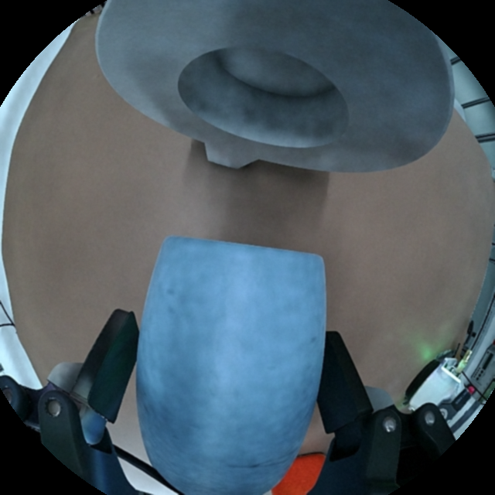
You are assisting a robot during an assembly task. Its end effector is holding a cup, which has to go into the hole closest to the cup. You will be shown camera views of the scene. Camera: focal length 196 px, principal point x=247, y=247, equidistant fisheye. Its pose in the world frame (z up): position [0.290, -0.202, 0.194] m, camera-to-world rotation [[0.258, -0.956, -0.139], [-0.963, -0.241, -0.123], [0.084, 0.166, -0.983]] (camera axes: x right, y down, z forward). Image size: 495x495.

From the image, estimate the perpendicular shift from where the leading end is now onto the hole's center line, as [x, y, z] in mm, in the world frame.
[0.0, 7.1, -9.0]
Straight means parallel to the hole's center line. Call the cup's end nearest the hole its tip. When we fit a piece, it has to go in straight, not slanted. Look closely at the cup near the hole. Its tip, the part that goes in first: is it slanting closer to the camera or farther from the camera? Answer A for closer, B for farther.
B
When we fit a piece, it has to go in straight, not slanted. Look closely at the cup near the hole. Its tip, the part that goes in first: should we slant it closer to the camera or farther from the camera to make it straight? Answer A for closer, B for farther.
A
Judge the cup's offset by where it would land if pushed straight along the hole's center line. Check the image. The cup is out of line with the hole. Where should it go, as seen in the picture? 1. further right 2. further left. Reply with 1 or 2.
2
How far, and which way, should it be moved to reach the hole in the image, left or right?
7.5 mm left
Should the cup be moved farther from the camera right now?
Yes
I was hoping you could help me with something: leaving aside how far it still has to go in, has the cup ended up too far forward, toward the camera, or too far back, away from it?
forward
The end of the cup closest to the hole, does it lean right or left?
It leans left.
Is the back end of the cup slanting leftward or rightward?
It slants rightward.
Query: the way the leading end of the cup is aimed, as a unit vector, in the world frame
[0.98, 0.11, -0.15]
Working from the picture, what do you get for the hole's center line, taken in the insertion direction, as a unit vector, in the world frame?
[1.00, 0.00, 0.00]
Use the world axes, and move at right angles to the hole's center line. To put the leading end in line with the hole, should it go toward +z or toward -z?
-z
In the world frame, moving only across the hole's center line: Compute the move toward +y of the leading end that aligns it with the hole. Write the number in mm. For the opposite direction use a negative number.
7.1
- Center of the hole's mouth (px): x=260, y=110
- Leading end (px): x=244, y=244
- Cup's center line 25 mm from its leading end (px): x=235, y=315
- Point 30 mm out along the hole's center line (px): x=241, y=175
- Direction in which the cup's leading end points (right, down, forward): [0.13, -0.99, -0.01]
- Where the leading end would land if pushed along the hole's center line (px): x=282, y=105
